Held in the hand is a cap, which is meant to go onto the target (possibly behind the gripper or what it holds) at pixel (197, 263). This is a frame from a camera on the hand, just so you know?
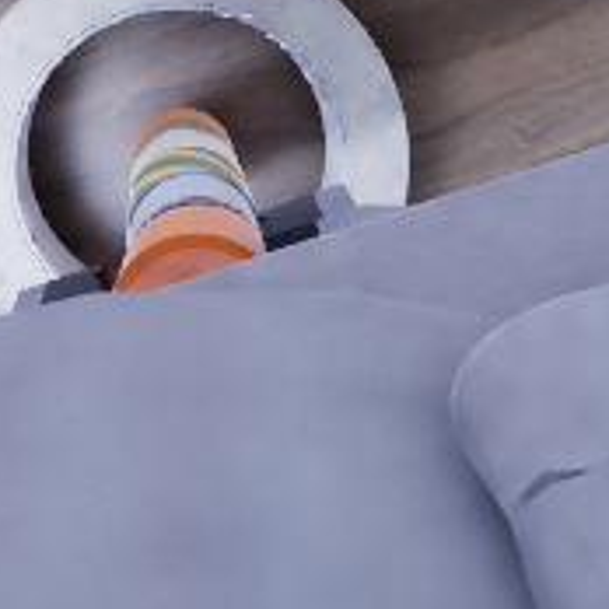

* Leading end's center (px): (200, 281)
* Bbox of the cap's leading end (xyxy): [121, 204, 278, 356]
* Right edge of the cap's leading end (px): (278, 272)
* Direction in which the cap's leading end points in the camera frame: [0.03, -0.30, 0.95]
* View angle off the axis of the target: 17 degrees
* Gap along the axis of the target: 10.4 mm
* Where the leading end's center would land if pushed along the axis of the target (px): (197, 264)
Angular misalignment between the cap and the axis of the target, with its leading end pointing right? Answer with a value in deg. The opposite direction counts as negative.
3
